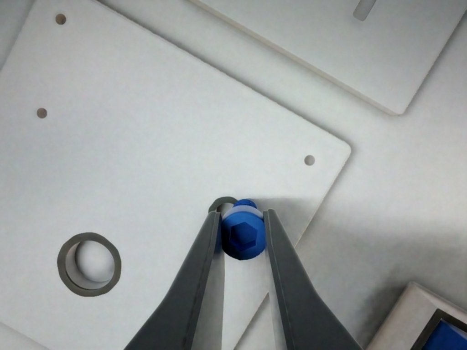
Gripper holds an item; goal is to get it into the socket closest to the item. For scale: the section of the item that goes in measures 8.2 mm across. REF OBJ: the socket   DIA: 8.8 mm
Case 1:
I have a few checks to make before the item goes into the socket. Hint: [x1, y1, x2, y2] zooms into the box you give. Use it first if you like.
[190, 160, 290, 260]
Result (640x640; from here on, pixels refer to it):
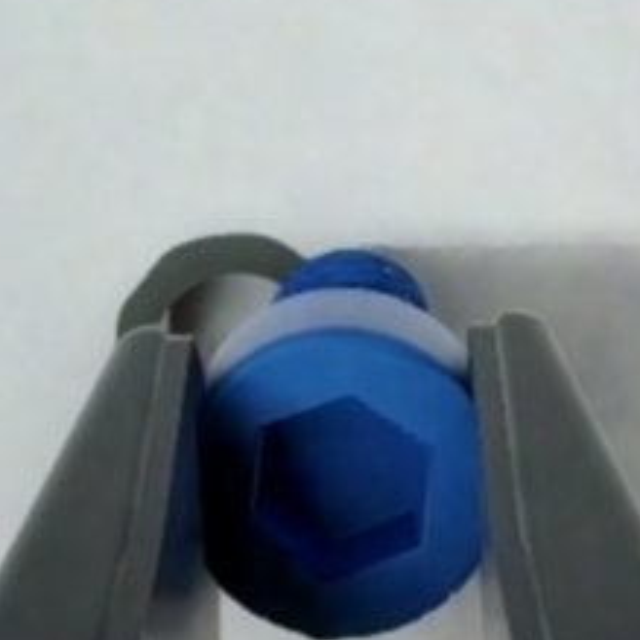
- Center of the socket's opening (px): (238, 359)
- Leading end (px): (348, 326)
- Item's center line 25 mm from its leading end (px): (340, 464)
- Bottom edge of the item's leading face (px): (348, 407)
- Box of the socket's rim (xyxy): [152, 273, 325, 444]
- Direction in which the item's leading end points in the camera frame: [0.04, -0.14, 0.99]
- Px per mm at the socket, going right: 19.7

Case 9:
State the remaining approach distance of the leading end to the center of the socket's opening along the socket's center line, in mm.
Hard to tell from nearly end-on: about 0 to 13 mm. A side view would help.
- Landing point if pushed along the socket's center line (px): (349, 322)

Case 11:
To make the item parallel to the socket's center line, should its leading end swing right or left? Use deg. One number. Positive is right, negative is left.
0.0

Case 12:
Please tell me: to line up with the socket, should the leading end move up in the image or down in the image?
Down

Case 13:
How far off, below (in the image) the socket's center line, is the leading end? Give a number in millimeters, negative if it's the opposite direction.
-1.9

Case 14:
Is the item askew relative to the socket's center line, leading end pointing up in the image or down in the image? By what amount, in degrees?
Up, 2.1°

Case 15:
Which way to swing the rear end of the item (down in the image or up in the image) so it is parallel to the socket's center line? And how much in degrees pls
Up, 2.1°

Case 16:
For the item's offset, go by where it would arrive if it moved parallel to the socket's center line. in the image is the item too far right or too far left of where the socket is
too far right

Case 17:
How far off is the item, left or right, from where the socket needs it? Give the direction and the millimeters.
5.6 mm right
